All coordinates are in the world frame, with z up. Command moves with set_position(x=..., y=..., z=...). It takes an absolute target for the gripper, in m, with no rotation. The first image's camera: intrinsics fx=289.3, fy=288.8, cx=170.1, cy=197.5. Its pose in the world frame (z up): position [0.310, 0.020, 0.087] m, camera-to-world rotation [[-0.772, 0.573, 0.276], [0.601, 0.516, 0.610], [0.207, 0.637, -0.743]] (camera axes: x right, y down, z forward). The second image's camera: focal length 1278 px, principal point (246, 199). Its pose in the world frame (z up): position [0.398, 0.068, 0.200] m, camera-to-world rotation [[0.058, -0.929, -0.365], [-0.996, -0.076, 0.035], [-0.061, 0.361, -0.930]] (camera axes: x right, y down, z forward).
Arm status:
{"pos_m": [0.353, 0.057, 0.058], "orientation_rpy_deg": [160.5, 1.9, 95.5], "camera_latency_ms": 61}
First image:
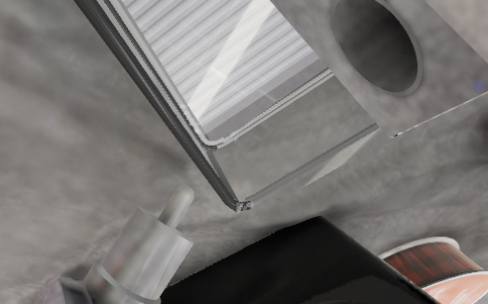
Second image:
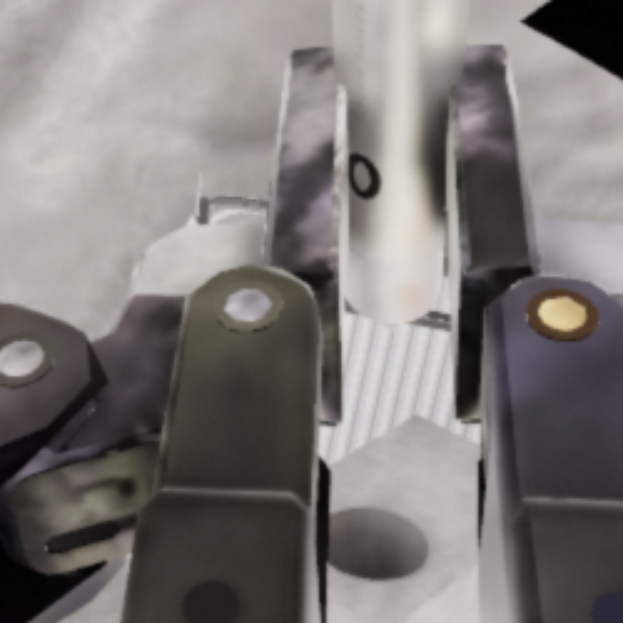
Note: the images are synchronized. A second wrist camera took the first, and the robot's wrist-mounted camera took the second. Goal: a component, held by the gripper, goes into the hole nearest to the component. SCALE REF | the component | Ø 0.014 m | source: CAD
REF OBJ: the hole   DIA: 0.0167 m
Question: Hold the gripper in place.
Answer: set_position(x=0.353, y=0.057, z=0.058)
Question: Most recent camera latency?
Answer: 61 ms
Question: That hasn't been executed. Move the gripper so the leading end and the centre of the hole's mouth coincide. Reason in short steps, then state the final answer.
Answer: Now at [0.353, 0.057, 0.058]
Move by [-0.035, -0.001, -0.001]
x: 0.353 - 0.035 = 0.318
y: 0.057 - 0.001 = 0.056
z: 0.058 - 0.001 = 0.057
Answer: set_position(x=0.318, y=0.056, z=0.057)
